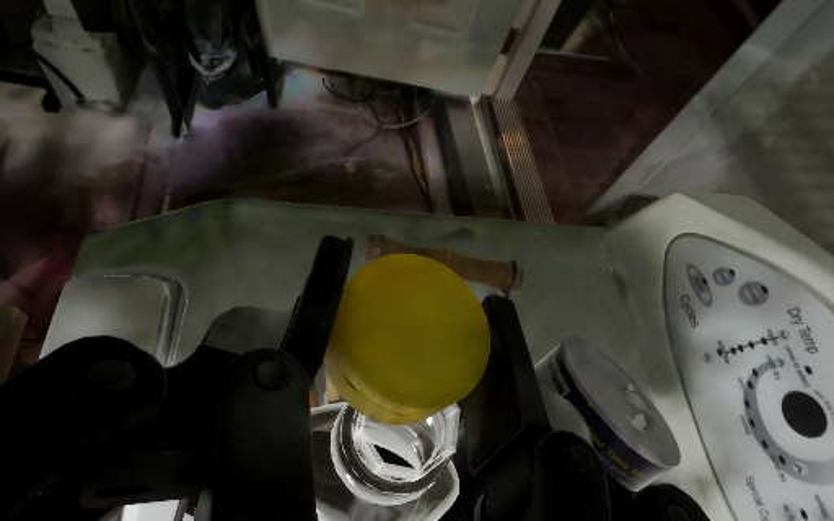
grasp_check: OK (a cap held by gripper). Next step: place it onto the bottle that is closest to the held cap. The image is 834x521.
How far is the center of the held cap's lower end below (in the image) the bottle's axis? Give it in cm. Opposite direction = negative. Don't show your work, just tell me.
-1.03

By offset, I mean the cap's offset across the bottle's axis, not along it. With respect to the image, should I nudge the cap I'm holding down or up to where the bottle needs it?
down

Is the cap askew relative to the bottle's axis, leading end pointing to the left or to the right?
left

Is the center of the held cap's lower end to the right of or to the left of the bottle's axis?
left

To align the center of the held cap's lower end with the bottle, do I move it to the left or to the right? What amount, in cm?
right, 0.95 cm

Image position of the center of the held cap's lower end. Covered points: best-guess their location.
[394, 348]

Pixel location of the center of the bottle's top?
[410, 418]

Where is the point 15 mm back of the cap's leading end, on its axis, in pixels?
[418, 325]

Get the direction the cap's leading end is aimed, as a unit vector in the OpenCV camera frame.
[-0.36, 0.48, 0.80]

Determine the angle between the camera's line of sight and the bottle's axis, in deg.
17°

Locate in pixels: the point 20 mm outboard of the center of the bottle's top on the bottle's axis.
[429, 400]

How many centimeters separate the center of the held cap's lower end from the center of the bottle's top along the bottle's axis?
2.45 cm

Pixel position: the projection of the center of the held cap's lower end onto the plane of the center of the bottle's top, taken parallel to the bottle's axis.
[378, 378]
